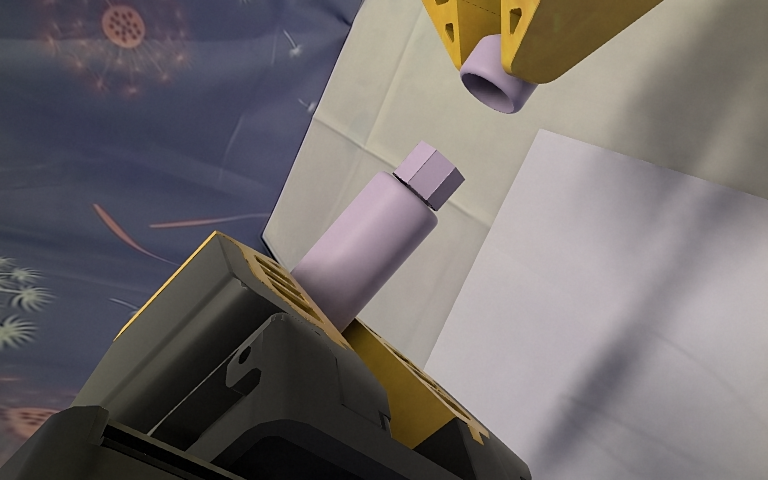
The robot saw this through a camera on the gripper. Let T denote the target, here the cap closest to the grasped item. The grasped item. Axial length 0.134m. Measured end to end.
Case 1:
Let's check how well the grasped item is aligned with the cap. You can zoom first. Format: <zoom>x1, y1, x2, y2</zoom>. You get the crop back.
<zoom>240, 0, 620, 380</zoom>
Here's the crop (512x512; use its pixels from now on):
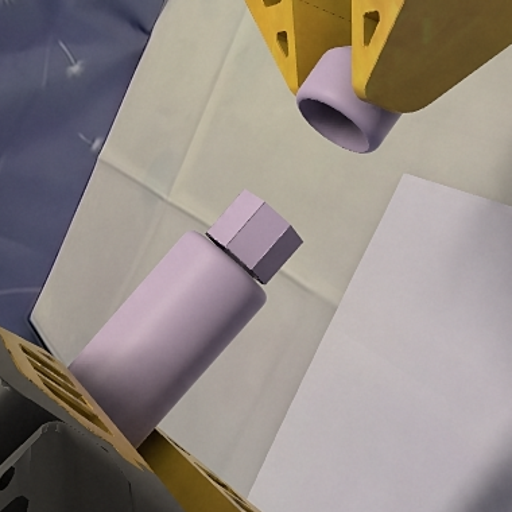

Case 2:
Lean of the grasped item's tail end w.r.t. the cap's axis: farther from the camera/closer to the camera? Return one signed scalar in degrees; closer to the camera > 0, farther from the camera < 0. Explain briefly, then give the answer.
Leading end at (271, 216)
50 mm back along its center line: (109, 401)
If it were straight, that would be at (129, 418)
The difference has a component of 1.0 px farther from the camera
At about 0.94 px/mm, that's 1.0 / 0.94 = 1.1 mm
Its tail end leans asin(1.1 / 50) = 1° that way, so its leading end points closer to the camera
Final answer: -1

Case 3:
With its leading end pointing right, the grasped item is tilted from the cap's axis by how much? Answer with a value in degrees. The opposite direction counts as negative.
6

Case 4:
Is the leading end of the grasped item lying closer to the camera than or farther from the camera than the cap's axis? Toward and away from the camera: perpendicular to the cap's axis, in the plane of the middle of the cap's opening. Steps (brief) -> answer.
Leading end at (271, 216), cap at (333, 125)
Gap along the axis ≈ 26.2 mm
Pushed straight in, it lands at (347, 109)
Its miss has a component of 21.3 px closer to the camera
Scale that way ≈ 1.74 px/mm
Offset = 21.3 / 1.74 = 12.2 mm
Final answer: Closer

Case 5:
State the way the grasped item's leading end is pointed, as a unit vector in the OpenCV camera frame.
[0.66, -0.75, -0.04]

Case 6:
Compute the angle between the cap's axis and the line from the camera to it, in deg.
71°

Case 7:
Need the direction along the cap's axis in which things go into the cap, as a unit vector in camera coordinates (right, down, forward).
[0.58, -0.82, -0.02]
